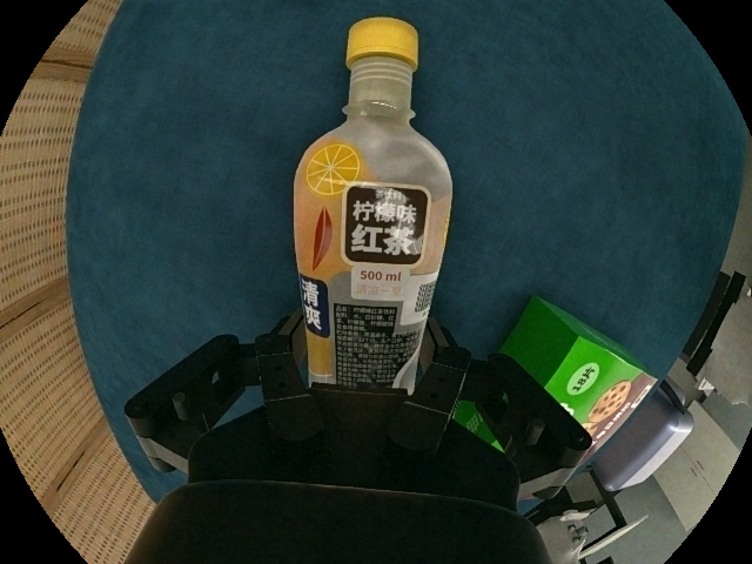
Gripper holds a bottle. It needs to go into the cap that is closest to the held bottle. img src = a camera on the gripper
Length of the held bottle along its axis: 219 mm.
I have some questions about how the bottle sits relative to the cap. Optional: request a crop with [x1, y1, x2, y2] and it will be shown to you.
[280, 0, 560, 280]
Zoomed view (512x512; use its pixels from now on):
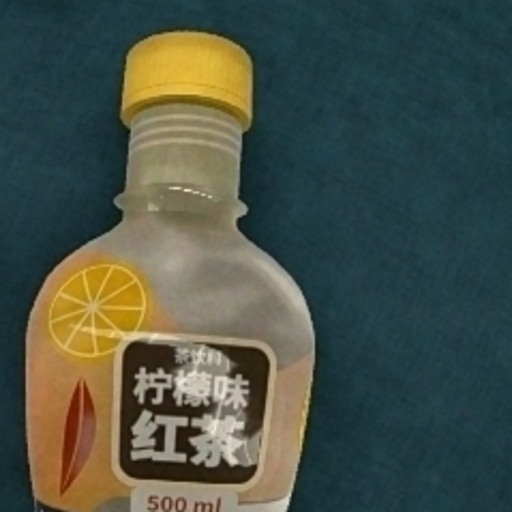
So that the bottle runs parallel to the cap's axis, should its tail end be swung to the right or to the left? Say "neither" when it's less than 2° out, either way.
neither
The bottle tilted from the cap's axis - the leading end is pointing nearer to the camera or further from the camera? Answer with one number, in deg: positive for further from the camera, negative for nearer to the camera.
1.2
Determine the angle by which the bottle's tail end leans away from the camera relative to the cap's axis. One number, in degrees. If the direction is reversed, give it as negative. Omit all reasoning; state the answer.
-1.2
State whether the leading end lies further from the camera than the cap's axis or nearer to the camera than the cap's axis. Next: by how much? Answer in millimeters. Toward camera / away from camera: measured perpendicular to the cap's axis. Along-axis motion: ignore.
Nearer, 2 mm
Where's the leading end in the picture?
(186, 126)
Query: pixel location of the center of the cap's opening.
(185, 121)
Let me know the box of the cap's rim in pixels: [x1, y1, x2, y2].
[130, 98, 241, 140]
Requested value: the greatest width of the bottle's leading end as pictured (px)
111 px
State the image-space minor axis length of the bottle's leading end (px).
42 px
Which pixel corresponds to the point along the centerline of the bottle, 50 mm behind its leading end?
(172, 327)
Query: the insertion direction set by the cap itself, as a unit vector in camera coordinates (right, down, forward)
[0.05, -0.93, -0.36]
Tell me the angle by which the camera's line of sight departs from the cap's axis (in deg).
66.3°
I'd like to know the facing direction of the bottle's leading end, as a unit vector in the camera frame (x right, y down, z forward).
[0.07, -0.94, -0.34]
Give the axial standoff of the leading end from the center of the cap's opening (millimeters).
2 mm
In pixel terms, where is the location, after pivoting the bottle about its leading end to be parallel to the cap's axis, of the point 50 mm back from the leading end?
(176, 327)
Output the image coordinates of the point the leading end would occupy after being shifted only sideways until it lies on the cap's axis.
(185, 129)
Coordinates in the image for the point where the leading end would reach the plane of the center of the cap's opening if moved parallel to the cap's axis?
(187, 118)
